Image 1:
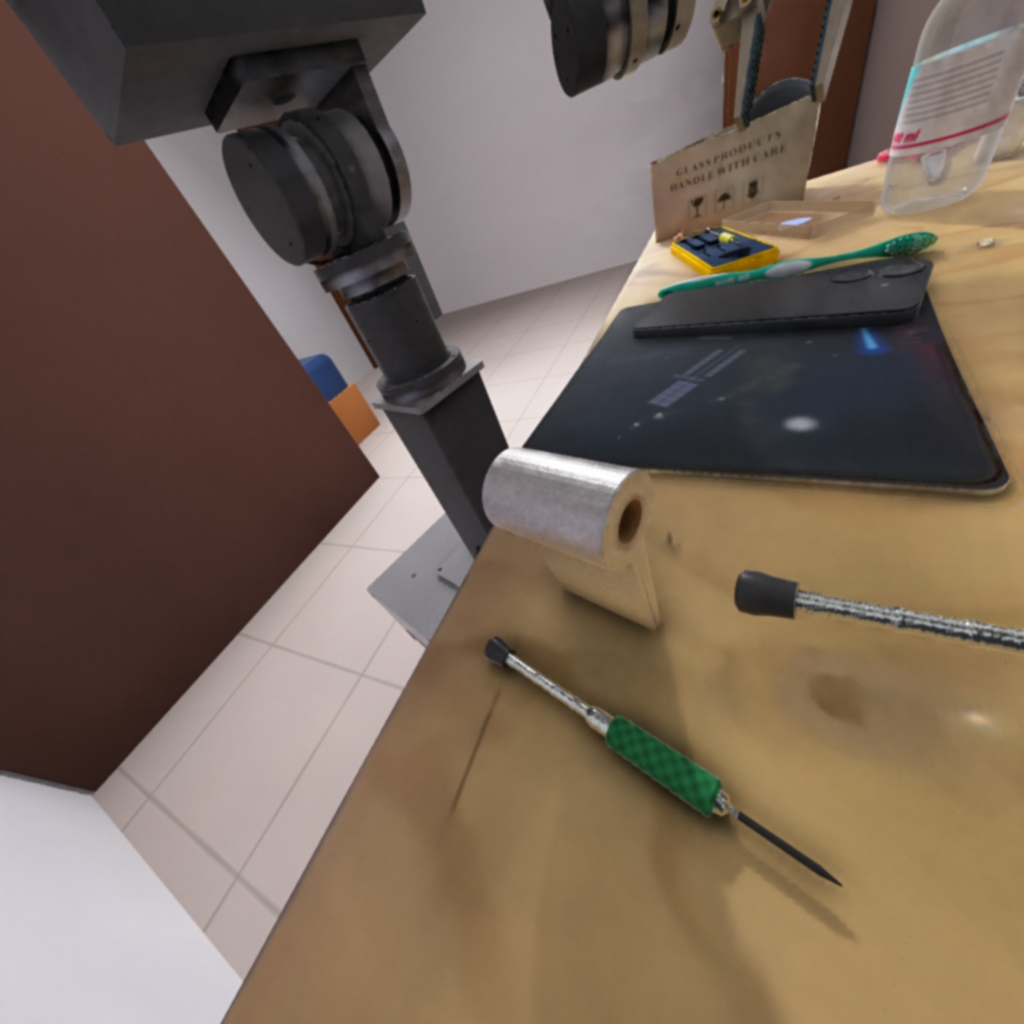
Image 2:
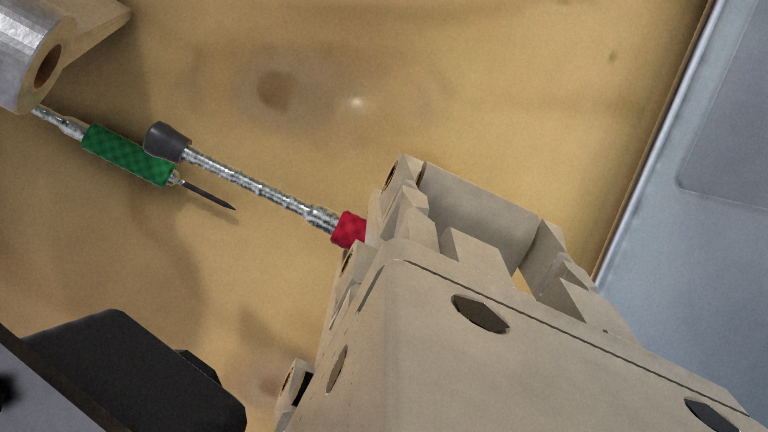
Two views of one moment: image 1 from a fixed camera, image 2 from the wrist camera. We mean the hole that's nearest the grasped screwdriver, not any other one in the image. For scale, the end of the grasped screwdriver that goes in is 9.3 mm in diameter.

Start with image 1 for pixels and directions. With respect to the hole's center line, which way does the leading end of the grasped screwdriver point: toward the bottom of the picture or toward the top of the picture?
Down
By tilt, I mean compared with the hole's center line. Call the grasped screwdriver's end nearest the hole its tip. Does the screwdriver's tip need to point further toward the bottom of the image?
No
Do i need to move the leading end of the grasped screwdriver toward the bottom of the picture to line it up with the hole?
No
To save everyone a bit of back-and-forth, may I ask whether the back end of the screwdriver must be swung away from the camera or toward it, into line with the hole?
Away
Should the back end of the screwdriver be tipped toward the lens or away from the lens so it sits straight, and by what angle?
Away from the lens, 4°
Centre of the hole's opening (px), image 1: (630, 521)
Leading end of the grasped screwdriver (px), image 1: (739, 590)
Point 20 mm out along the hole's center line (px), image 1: (712, 545)
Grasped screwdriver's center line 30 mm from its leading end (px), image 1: (952, 629)
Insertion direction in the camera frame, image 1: [-0.72, -0.25, 0.64]
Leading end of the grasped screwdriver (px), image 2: (150, 135)
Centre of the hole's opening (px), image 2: (47, 66)
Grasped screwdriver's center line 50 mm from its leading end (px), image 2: (323, 218)
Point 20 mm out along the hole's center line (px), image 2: (126, 108)
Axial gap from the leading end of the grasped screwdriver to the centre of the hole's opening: 27 mm
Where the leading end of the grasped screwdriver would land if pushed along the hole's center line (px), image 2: (48, 81)
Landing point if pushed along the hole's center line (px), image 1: (623, 550)
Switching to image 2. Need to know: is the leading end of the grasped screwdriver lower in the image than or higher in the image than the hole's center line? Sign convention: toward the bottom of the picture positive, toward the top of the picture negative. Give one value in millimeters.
3
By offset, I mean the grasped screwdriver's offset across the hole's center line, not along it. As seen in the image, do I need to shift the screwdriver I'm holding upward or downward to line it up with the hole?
upward
